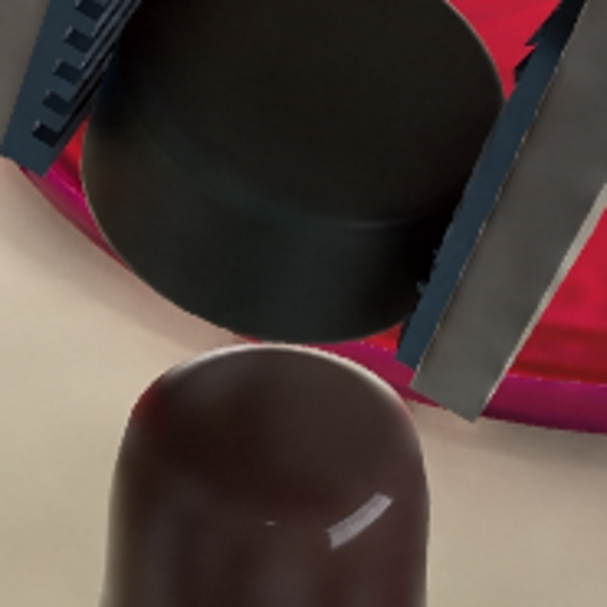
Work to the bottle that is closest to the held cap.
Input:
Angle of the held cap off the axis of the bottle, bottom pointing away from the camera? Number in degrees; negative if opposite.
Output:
6
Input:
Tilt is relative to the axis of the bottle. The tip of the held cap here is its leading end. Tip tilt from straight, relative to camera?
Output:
6° away from the camera.
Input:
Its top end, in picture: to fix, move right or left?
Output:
left
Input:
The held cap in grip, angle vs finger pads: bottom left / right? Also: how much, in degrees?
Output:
Right, 2°
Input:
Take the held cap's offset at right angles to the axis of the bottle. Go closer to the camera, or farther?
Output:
Farther.
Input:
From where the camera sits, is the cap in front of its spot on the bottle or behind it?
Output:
in front
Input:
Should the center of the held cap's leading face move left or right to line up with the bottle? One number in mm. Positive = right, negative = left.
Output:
1
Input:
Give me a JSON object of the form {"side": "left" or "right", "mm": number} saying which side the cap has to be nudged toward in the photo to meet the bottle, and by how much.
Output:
{"side": "right", "mm": 1}
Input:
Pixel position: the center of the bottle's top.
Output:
[273, 424]
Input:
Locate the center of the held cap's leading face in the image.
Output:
[269, 197]
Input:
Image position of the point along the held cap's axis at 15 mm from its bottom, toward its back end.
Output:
[318, 71]
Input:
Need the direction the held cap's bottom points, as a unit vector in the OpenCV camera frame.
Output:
[-0.28, 0.65, 0.71]
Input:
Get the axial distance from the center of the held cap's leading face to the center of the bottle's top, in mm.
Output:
27 mm
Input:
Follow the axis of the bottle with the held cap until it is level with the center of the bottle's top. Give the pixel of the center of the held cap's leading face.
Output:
[256, 442]
